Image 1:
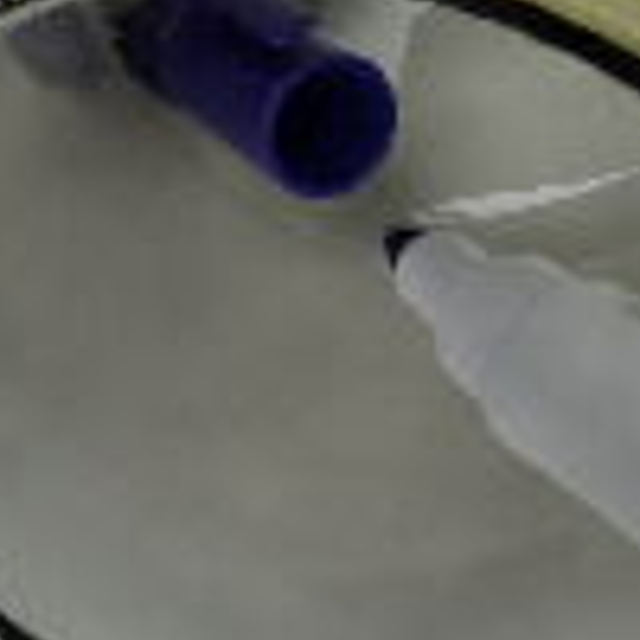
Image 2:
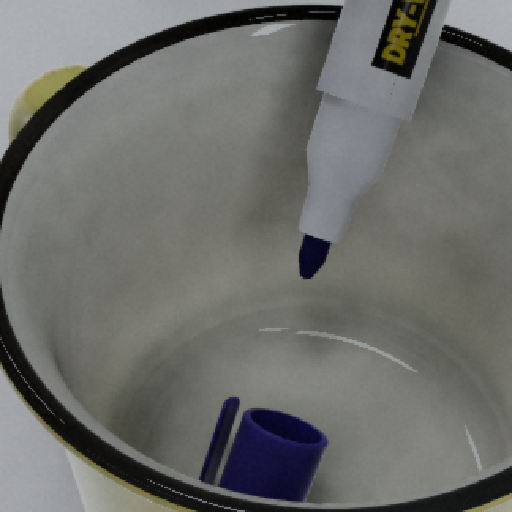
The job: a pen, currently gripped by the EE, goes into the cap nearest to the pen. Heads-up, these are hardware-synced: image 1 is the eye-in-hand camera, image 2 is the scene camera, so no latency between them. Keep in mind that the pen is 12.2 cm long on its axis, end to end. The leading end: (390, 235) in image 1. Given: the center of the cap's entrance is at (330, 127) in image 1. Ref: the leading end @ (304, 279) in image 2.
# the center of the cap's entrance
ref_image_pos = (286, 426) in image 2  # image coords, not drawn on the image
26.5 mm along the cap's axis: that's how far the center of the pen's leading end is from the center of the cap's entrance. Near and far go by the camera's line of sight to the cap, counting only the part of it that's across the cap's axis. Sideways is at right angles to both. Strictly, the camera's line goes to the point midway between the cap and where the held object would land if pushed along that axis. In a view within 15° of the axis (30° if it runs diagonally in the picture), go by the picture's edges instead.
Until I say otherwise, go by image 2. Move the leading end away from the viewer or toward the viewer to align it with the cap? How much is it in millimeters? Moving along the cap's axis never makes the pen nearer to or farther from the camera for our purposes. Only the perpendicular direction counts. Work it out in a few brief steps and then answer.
Image 2: leading end at (304, 279), cap at (286, 426)
Image 1: leading end at (390, 235), cap at (330, 127)
Let g be the gap along the axis, d the offset away from image 2's camera, and s the offset to the right in image 2
s ≈ -5.6 mm
In image 2 it looks 23.3 mm out along the axis: 0.95 g + 0.31 d + 0.01 s = 23.3
In image 1 it looks 5.0 mm across the axis (down is positive): -0.97 d + 0.22 s = 5.0
Solving: g = 26.7 mm, d = -6.4 mm
=> 6.4 mm away
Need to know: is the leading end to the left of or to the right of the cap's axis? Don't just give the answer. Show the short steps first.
Leading end at (304, 279), cap at (286, 426)
Gap along the axis ≈ 26.5 mm
Pushed straight in, it lands at (251, 426)
Its miss has a component of 32.8 px to the left
Scale that way ≈ 5.86 px/mm
Offset = 32.8 / 5.86 = 5.6 mm
=> left
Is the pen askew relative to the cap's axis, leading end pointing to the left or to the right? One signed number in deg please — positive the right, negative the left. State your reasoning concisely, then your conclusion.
Leading end at (304, 279)
30 mm back along its center line: (366, 95)
If it were straight, that would be at (369, 97)
The difference has a component of 3.6 px to the left
At about 6.55 px/mm, that's 3.6 / 6.55 = 0.5 mm
Its rear end leans asin(0.5 / 30) = 1° that way, so its leading end points to the right
=> 1
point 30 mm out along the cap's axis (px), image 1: (493, 236)
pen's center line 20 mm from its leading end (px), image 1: (508, 325)
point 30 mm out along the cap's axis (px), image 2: (345, 265)
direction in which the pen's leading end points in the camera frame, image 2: [-0.32, 0.91, 0.28]
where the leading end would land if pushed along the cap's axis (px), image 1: (253, 136)
